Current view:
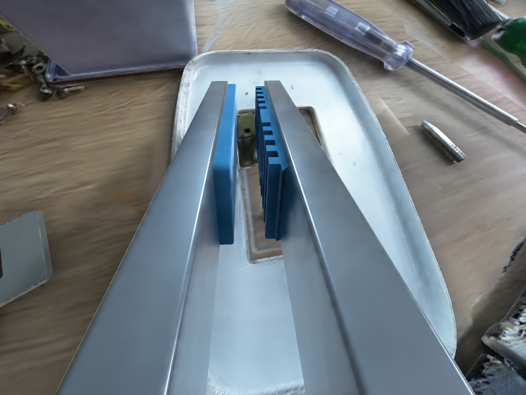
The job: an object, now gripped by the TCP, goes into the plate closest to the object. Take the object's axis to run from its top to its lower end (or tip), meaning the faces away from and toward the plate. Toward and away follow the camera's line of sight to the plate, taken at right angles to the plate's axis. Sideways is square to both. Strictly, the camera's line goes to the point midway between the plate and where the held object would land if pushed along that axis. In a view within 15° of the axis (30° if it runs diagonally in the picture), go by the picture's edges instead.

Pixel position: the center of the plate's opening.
[291, 165]
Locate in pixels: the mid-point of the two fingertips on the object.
[246, 110]
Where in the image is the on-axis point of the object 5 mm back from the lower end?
[247, 139]
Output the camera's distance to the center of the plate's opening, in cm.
9.3 cm
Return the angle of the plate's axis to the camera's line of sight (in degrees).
23.7 deg
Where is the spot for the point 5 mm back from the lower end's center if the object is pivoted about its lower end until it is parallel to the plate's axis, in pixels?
[247, 139]
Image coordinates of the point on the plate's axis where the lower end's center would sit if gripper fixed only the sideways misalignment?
[292, 164]
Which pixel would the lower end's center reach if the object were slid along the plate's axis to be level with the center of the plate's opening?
[245, 146]
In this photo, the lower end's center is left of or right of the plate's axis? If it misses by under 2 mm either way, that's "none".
left
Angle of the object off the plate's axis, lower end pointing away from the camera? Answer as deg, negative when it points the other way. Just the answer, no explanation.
2.0
